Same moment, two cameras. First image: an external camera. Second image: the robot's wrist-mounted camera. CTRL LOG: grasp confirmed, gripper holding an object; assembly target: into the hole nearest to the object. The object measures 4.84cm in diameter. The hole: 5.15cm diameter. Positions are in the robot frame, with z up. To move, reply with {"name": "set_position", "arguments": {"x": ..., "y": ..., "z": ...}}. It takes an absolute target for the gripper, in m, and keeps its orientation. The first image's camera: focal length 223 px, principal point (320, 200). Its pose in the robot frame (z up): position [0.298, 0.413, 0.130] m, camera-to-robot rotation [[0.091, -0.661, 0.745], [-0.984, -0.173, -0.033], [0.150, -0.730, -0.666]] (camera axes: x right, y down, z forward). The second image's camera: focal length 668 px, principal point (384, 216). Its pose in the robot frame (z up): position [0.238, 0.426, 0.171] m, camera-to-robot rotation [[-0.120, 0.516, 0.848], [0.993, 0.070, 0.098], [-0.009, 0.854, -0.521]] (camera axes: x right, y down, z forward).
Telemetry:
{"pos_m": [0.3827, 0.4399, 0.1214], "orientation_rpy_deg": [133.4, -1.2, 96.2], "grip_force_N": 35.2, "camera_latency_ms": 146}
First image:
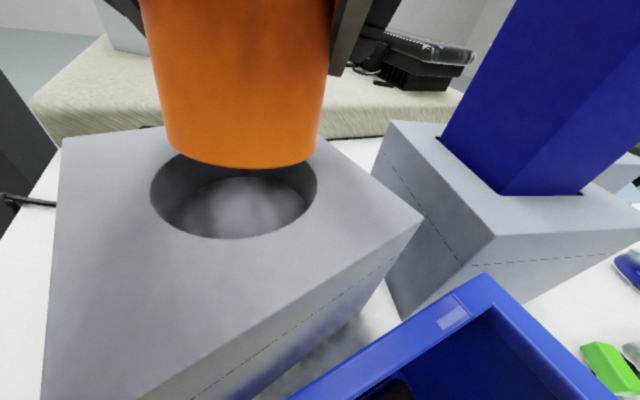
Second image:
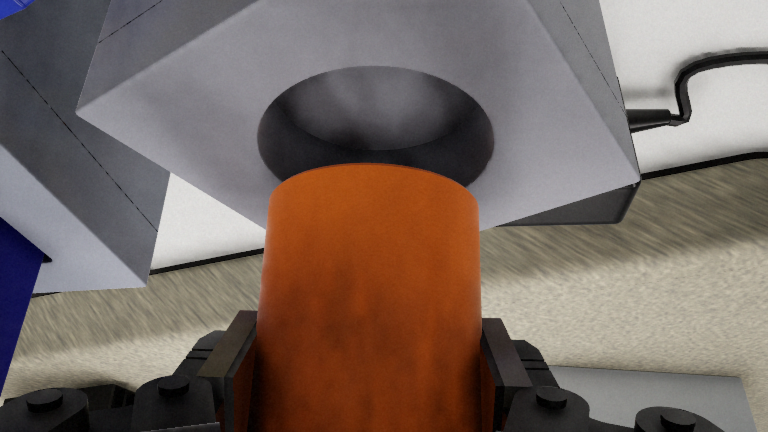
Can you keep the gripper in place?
{"name": "set_position", "arguments": {"x": 0.3827, "y": 0.4399, "z": 0.1214}}
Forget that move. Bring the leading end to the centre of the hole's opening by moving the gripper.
{"name": "set_position", "arguments": {"x": 0.3711, "y": 0.4389, "z": 0.1132}}
